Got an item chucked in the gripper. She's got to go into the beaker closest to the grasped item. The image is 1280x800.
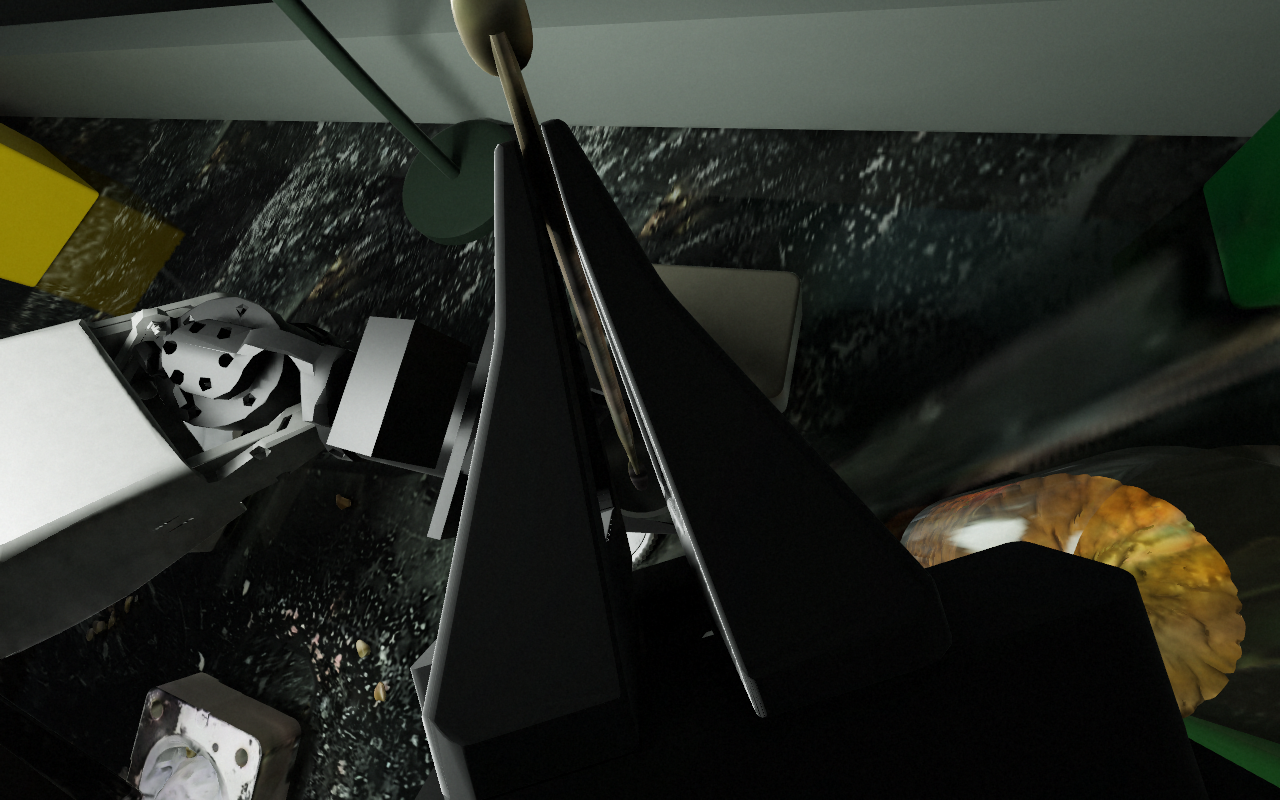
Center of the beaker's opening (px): (641, 455)
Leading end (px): (643, 490)
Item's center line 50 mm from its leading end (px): (621, 422)
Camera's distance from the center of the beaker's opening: 20.4 cm
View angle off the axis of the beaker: 18.5°
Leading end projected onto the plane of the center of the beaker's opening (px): (644, 491)
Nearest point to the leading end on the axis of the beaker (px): (641, 454)
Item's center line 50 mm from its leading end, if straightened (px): (593, 477)

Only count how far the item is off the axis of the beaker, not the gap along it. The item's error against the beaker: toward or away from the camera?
Toward

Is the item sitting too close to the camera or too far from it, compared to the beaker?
Too close

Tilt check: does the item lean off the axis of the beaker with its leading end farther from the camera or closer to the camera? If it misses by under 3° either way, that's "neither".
neither

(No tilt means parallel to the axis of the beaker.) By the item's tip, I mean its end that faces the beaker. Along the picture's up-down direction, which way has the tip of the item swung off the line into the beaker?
Downward

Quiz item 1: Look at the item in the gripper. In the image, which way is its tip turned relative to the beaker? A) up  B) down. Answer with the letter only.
B
